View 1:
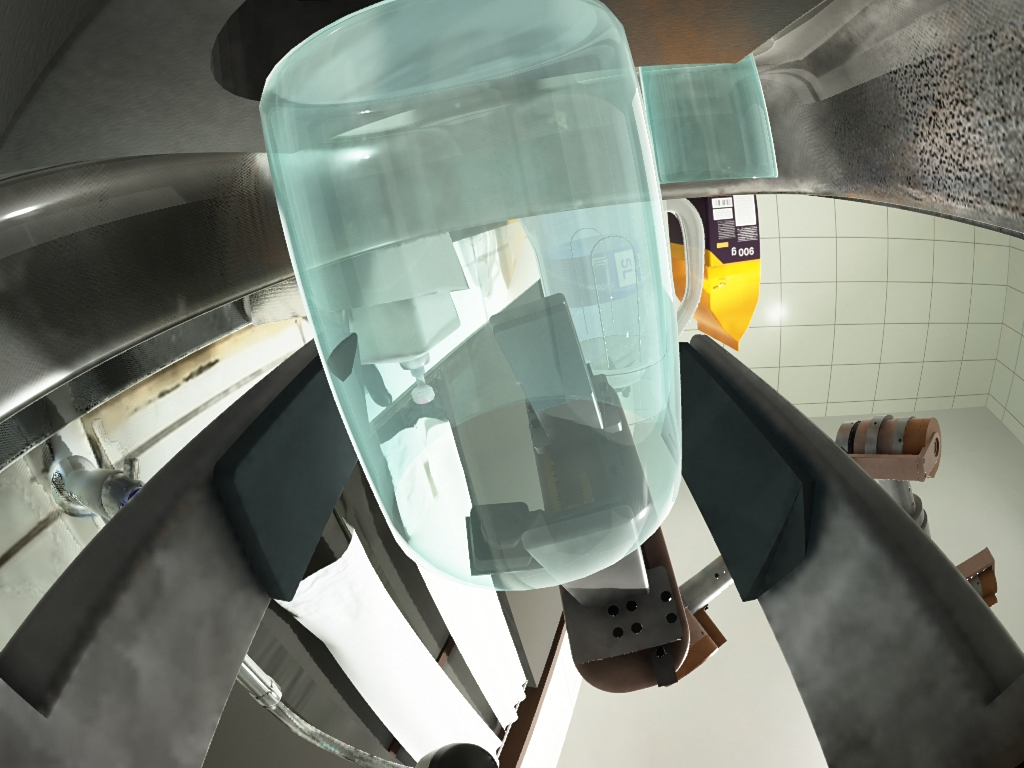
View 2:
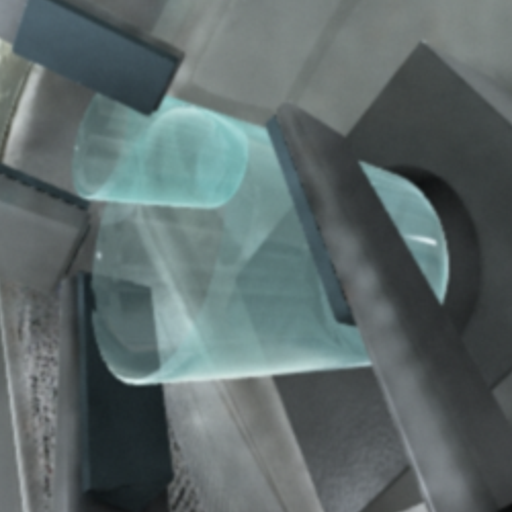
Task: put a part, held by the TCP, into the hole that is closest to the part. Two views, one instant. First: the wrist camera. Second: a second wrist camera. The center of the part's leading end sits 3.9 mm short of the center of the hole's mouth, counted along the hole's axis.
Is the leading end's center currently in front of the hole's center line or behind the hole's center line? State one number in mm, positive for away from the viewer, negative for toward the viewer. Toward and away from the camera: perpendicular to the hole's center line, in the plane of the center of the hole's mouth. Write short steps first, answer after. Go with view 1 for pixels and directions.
View 1: leading end at x=438, y=54, hole at x=403, y=36
View 2: leading end at x=377, y=262, hole at x=396, y=257
Let g be the gap along the axis, d the offset away from view 1's camera, and s the offset to the right in view 1
s ≈ 4.4 mm
In view 1 it looks 3.7 mm out along the axis: 0.91 g + 0.41 d - 0.01 s = 3.7
In view 2 it looks 1.7 mm across the axis (down is positive): -0.88 d + 0.47 s = 1.7
Solving: g = 3.9 mm, d = 0.4 mm
Answer: 0.4

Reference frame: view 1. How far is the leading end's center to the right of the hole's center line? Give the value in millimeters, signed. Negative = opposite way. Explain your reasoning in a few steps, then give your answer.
Leading end at x=438, y=54, hole at x=403, y=36
Gap along the axis ≈ 3.9 mm
Pushed straight in, it lands at x=433, y=31
Its miss has a component of 31.4 px to the right
Scale that way ≈ 7.12 px/mm
Offset = 31.4 / 7.12 = 4.4 mm
Answer: 4.4

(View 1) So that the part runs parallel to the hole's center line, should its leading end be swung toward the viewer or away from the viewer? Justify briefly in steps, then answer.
If it were straight, the part would be seen about 69° from end-on
It's seen about 72° from end-on
Its back end leans 72 - 69 = 3° away from the viewer, so its leading end points toward the viewer
Answer: away

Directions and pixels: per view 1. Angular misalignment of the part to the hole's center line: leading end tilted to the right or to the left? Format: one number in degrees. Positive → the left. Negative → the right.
1

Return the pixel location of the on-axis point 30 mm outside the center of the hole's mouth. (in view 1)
x=442, y=230

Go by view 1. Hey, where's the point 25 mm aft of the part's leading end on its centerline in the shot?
x=473, y=215

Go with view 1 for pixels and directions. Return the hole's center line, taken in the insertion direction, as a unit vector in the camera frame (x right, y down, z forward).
[-0.18, -0.90, -0.39]

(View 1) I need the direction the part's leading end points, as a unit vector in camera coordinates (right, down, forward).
[-0.19, -0.88, -0.44]

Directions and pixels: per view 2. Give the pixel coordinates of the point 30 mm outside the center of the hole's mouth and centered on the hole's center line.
x=324, y=252

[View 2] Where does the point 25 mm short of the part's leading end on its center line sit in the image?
x=313, y=253

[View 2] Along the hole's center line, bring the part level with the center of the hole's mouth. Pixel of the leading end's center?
x=385, y=263
